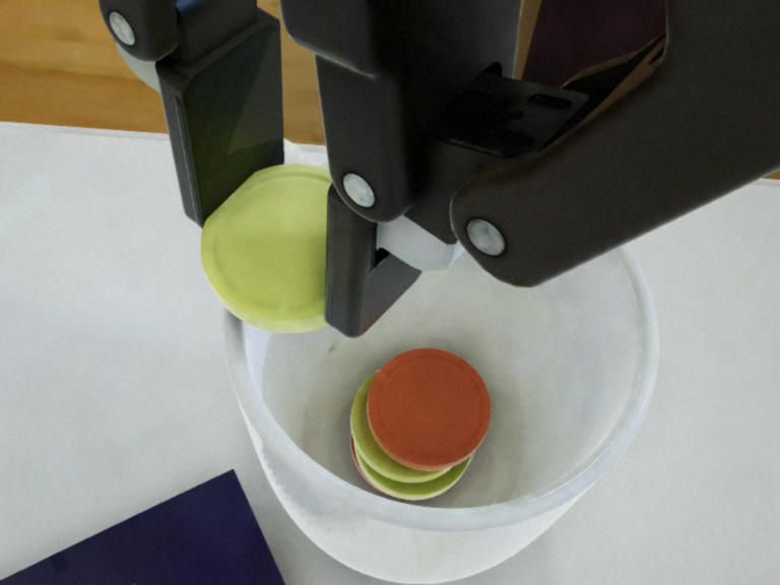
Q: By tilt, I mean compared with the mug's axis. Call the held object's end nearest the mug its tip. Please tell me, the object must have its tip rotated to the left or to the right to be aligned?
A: To the left.

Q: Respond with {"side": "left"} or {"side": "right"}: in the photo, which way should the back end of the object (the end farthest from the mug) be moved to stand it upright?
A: {"side": "right"}

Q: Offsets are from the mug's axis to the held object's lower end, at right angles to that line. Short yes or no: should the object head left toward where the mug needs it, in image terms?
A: No

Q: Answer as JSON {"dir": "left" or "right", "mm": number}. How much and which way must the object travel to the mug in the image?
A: {"dir": "right", "mm": 28.1}

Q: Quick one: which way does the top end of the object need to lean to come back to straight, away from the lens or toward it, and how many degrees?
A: Away from the lens, 2°

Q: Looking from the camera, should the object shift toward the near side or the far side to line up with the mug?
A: Near side
